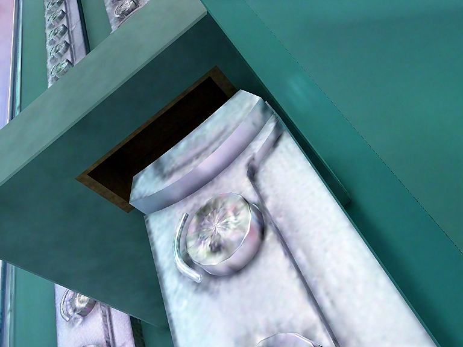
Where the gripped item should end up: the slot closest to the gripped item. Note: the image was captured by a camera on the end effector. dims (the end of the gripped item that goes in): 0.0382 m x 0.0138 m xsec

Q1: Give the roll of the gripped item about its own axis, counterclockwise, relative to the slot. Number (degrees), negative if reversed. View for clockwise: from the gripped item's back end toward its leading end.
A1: 1

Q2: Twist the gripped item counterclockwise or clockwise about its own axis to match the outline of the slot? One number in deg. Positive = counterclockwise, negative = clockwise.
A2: -1

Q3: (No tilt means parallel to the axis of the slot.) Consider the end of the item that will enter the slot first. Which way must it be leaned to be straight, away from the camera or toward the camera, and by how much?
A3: Toward the camera, 2°

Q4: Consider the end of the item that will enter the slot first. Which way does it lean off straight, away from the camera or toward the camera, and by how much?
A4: Away from the camera, 2°

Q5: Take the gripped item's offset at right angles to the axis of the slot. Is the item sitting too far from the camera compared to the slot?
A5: No

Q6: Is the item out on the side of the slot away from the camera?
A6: No

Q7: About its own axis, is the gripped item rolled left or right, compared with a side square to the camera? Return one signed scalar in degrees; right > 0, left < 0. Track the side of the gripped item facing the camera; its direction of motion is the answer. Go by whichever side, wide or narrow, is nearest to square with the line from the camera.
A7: -19
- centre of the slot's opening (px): (168, 145)
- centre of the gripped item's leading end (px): (203, 150)
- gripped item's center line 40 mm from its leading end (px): (259, 280)
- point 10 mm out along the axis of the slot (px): (176, 168)
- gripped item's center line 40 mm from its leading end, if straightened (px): (262, 283)
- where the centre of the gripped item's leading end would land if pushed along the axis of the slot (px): (185, 111)
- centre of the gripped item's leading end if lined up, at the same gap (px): (182, 186)
